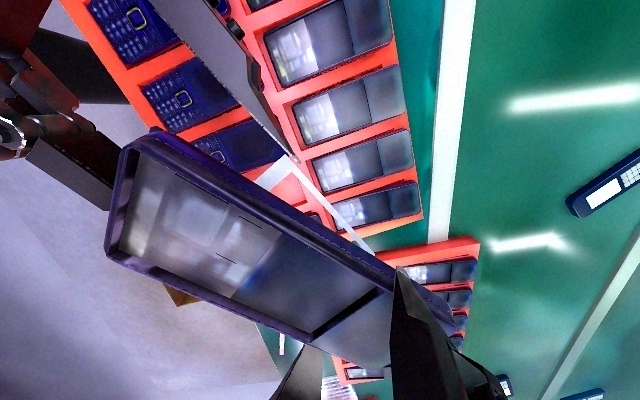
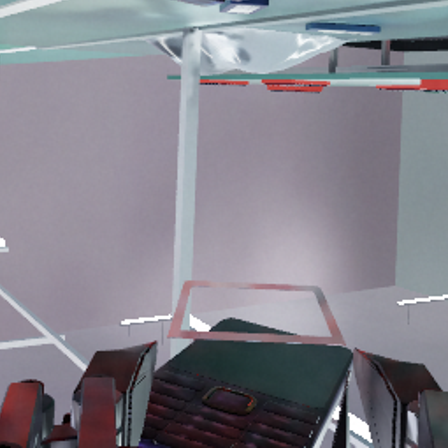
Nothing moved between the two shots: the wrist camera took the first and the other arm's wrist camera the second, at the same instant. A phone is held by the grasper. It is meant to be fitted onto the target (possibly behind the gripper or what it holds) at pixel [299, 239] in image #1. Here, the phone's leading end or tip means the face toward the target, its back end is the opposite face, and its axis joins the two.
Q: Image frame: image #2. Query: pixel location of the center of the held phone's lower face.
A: (250, 375)
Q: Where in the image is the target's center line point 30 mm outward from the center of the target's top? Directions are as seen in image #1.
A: (295, 286)
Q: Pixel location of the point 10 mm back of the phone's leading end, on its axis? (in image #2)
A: (245, 406)
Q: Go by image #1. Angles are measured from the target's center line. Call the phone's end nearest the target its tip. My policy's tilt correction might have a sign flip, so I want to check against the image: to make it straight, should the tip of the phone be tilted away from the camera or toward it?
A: The tip should be tilted away from the camera.
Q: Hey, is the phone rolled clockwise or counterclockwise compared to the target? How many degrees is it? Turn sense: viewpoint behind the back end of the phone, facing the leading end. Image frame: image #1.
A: counterclockwise, 15.2°
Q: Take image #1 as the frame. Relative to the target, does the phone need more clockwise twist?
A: Yes.
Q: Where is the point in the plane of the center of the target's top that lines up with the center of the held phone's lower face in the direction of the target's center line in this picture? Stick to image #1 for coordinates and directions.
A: (299, 239)
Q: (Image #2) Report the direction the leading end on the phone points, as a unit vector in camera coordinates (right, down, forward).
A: [0.18, -0.98, 0.00]
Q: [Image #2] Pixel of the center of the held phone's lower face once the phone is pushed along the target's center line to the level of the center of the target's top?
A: (253, 308)
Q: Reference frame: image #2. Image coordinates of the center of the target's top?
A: (254, 308)
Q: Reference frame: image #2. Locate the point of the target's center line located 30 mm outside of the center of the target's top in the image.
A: (250, 403)
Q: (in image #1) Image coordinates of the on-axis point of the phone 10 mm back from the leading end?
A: (292, 290)
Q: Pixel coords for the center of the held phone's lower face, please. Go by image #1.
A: (296, 269)
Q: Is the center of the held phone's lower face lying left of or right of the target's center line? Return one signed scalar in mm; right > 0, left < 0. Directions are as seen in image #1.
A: -0.1
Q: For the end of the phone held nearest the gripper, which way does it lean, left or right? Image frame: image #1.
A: left
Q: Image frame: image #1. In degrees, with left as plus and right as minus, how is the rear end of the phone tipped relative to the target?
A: +5.8°
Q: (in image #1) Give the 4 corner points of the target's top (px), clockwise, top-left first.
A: (209, 220), (285, 153), (377, 255), (309, 299)
